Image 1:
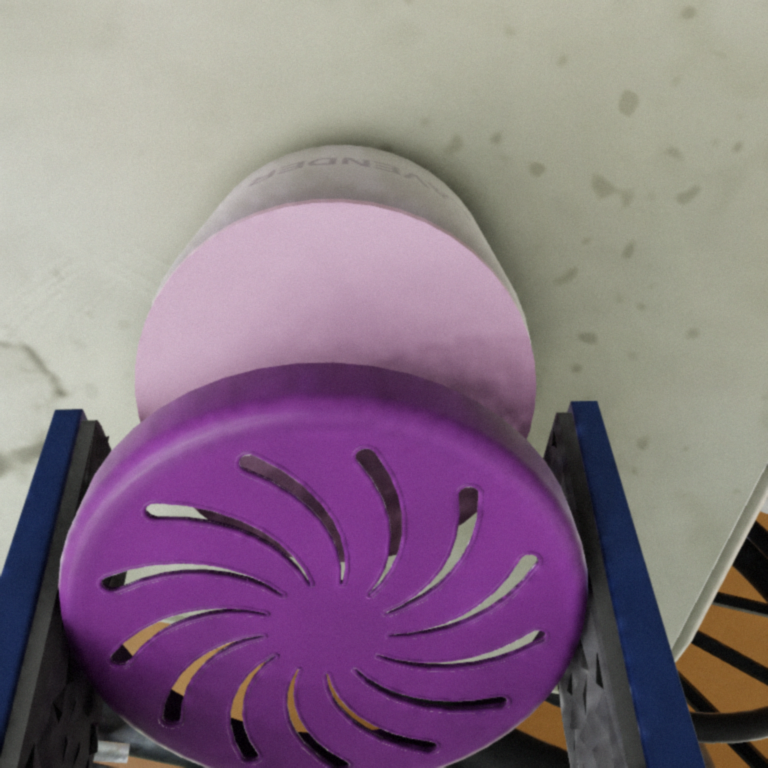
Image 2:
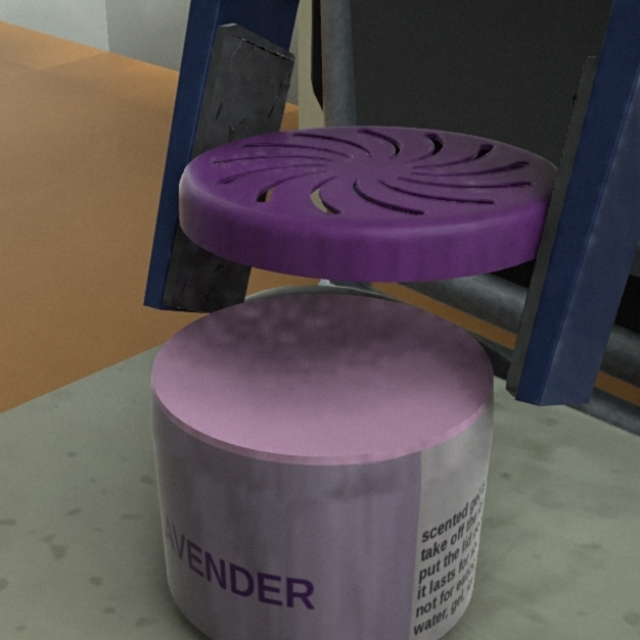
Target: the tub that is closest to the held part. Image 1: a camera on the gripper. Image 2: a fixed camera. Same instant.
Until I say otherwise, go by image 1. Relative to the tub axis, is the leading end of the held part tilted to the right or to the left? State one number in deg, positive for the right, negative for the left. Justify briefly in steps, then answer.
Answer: Leading end at [328, 580]
10 mm back along its center line: [325, 641]
If it were straight, that would be at [324, 636]
The difference has a component of 1.6 px to the right
At about 8.7 px/mm, that's 1.6 / 8.7 = 0.2 mm
Its back end leans asin(0.2 / 10) = 1° that way, so its leading end points to the left
So: -1

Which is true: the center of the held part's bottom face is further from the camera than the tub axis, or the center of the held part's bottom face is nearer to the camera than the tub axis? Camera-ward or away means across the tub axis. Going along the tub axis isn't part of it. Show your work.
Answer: Image 1: leading end at [328, 580], tub at [336, 400]
Image 2: leading end at [366, 216], tub at [318, 365]
Let g be the gap along the axis, d the offset away from image 1's camera, and s the offset to the right in image 1
s ≈ 0.6 mm
In image 1 it looks 22.5 mm out along the axis: 0.45 g + 0.89 d = 22.5
In image 2 it looks 25.0 mm out along the axis: 0.88 g + 0.39 d + 0.28 s = 25.0
Solving: g = 21.9 mm, d = 14.2 mm
So: further

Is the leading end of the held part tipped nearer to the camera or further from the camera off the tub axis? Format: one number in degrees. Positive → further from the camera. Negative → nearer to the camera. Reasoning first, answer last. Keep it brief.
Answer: If it were straight, the held part would be seen about 39° from end-on
It's seen about 43° from end-on
Its back end leans 43 - 39 = 4° further from the camera, so its leading end points nearer to the camera
So: -4

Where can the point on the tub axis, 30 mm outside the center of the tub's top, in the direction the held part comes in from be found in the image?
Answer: [327, 524]

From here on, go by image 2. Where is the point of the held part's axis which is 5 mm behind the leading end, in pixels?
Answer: [367, 187]

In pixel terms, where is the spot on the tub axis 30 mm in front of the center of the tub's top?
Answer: [319, 198]

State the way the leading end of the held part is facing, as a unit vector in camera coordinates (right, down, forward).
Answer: [0.04, 0.90, 0.43]

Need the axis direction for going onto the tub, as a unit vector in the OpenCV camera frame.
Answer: [0.08, 0.87, 0.49]

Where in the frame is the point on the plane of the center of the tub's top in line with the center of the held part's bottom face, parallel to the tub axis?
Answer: [362, 333]

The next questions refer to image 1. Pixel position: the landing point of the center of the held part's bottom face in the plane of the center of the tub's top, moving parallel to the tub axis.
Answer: [334, 485]
